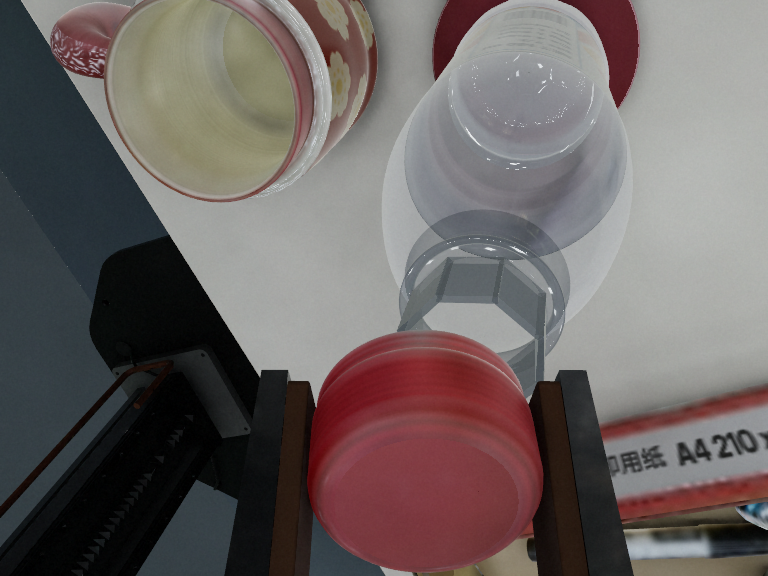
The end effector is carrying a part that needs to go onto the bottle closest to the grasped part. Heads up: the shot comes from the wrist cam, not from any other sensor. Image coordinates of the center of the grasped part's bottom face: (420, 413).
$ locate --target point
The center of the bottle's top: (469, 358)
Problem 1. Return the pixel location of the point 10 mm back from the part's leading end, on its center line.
(423, 461)

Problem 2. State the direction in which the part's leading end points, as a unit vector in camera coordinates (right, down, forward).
[0.01, -0.51, 0.86]

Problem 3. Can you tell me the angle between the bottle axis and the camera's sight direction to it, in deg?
36°

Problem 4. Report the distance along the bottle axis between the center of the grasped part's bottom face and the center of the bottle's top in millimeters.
18 mm

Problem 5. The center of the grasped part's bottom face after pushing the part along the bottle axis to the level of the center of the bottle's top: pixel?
(438, 348)

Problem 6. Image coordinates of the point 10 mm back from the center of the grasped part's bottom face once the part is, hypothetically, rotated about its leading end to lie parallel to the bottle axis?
(407, 459)

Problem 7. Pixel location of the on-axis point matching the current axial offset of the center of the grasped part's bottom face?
(455, 425)

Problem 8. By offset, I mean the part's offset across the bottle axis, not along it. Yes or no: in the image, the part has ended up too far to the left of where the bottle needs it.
Yes

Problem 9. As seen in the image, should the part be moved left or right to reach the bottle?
Right

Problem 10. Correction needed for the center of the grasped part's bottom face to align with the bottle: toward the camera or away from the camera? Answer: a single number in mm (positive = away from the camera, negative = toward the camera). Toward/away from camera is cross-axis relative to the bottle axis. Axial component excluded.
0

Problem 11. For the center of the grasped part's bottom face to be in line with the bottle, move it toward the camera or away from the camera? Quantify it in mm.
0 mm

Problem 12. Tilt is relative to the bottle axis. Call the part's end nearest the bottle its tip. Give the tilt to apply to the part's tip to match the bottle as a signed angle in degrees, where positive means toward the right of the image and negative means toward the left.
+13°
